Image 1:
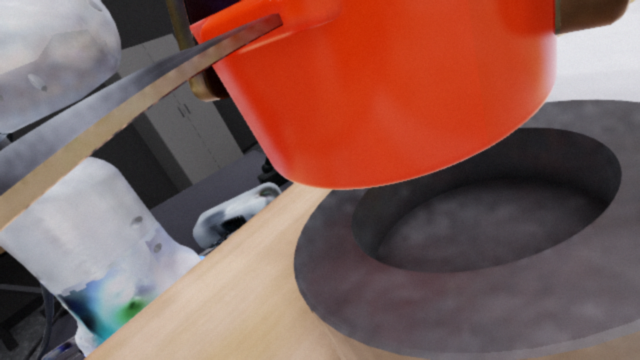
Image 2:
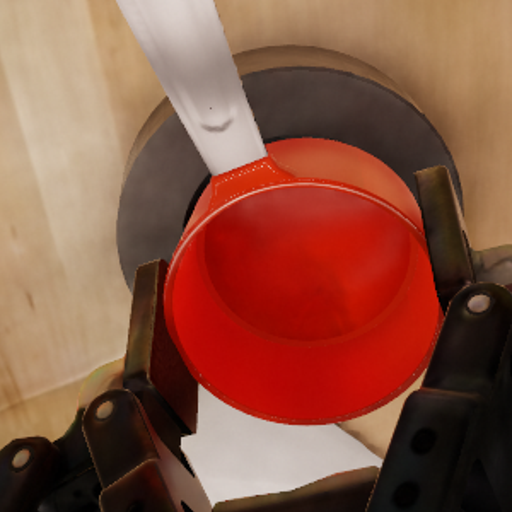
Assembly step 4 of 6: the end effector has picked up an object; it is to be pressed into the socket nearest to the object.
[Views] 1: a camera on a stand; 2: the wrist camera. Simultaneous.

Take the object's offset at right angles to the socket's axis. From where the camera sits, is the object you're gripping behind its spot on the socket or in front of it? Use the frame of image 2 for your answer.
In front
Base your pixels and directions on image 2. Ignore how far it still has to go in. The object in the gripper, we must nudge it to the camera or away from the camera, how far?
Away from the camera, 12.1 mm.
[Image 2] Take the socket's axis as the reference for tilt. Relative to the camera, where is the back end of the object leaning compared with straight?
Toward the camera
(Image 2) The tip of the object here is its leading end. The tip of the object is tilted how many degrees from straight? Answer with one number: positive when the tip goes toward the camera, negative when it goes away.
-5°
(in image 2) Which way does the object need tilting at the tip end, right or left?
Left
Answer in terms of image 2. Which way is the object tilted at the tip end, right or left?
Right
